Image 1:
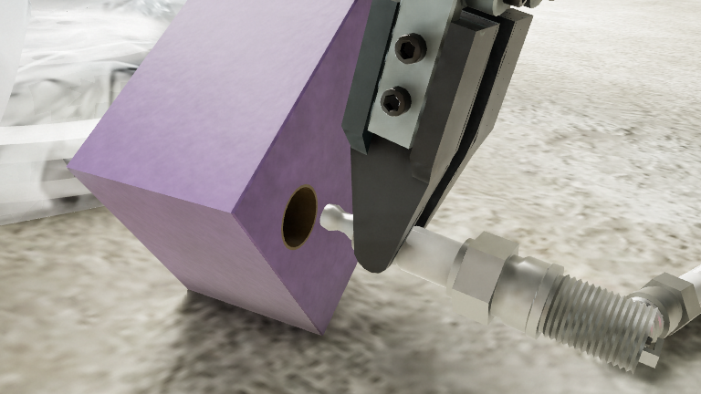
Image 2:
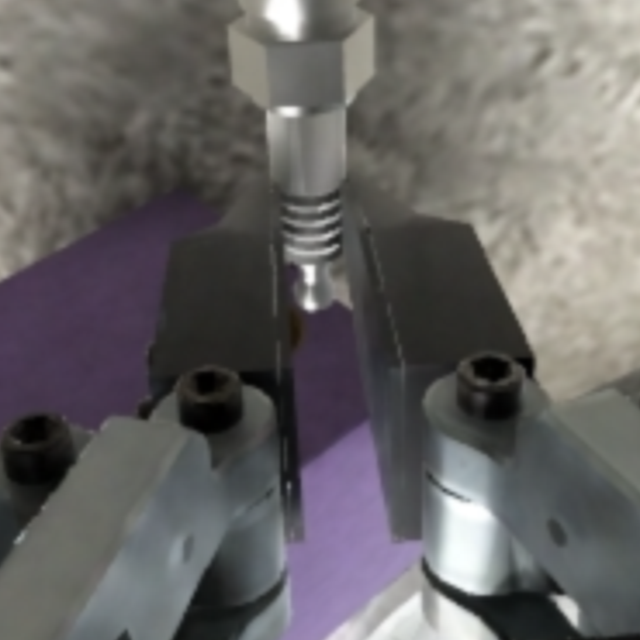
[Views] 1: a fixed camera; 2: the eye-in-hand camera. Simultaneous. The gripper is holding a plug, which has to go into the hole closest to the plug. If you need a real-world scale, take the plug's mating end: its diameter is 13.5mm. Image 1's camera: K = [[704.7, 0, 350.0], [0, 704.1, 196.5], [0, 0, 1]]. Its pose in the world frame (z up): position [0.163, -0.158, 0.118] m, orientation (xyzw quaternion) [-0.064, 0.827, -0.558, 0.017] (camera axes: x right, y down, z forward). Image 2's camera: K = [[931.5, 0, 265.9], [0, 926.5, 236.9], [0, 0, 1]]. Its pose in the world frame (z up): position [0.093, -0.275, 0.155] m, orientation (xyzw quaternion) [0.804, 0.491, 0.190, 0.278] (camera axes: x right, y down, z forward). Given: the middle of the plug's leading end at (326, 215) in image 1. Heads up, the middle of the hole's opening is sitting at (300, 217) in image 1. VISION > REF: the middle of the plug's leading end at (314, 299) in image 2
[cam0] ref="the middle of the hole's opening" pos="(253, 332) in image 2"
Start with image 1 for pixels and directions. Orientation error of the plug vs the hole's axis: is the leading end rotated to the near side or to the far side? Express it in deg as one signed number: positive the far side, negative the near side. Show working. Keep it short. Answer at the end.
If it were straight, the plug would be seen about 63° from end-on
It's seen about 65° from end-on
Its rear end leans 65 - 63 = 2° to the far side, so its leading end points to the near side
=> -2
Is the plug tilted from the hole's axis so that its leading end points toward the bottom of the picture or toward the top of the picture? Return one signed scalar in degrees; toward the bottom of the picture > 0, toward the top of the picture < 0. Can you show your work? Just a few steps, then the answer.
Leading end at (326, 215)
50 mm back along its center line: (531, 295)
If it were straight, that would be at (537, 270)
The difference has a component of 26.2 px toward the bottom of the picture
At about 4.88 px/mm, that's 26.2 / 4.88 = 5.4 mm
Its rear end leans asin(5.4 / 50) = 6° that way, so its leading end points toward the top of the picture
=> -6
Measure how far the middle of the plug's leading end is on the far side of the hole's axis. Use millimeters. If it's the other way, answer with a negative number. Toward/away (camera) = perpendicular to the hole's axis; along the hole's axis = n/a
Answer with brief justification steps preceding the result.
Image 1: leading end at (326, 215), hole at (300, 217)
Image 2: leading end at (314, 299), hole at (253, 332)
Let g be the gap along the axis, d the offset away from image 1's camera, and s the offset downward in image 1
s ≈ -2.2 mm
In image 1 it looks 5.8 mm out along the axis: 0.88 g + 0.48 d = 5.8
In image 2 it looks 9.8 mm across the axis (right is positive): -0.85 d + 0.52 s = 9.8
Solving: g = 13.6 mm, d = -12.9 mm
=> -12.9
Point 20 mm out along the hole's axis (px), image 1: (368, 235)
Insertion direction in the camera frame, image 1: [-0.88, -0.22, 0.43]
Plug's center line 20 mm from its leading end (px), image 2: (309, 185)
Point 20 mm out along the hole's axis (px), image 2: (241, 241)
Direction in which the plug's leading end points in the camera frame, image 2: [0.07, 0.83, 0.55]
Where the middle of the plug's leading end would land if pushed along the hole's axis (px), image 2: (319, 361)
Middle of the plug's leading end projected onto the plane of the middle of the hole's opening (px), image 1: (277, 202)
